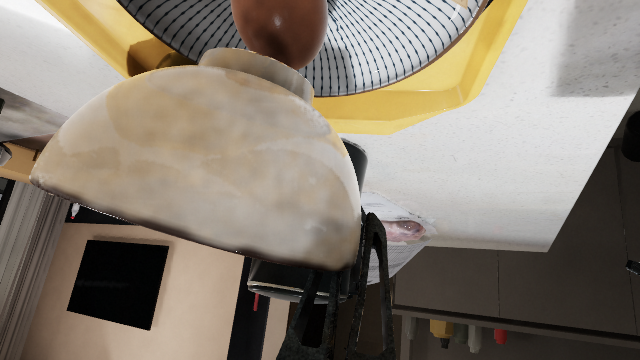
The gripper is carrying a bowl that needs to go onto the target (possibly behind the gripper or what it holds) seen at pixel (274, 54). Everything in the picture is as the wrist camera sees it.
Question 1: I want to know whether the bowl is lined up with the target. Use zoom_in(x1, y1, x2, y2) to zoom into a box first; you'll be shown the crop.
zoom_in(150, 0, 480, 330)
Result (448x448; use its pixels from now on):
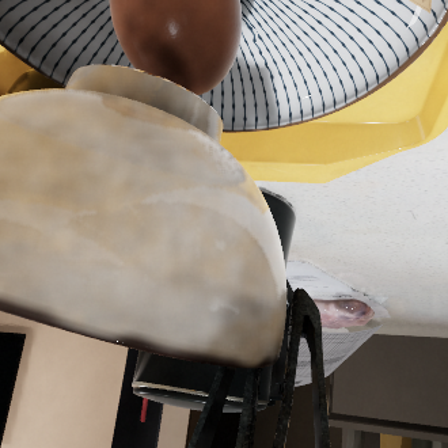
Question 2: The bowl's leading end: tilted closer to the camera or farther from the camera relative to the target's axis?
closer
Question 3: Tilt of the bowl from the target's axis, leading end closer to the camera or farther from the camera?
closer
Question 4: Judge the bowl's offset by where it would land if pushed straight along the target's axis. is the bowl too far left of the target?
yes
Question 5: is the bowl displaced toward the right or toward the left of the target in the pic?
toward the left
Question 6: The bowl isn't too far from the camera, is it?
No, it isn't.
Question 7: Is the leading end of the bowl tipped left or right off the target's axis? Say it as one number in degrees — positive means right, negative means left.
+5
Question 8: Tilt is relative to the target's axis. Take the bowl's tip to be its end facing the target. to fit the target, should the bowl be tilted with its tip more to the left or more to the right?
left
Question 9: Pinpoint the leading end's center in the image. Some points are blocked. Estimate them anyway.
(149, 102)
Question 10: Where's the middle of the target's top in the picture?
(168, 74)
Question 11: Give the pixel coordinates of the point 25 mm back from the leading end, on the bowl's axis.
(127, 180)
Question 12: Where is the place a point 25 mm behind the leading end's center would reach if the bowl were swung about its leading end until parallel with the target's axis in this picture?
(135, 177)
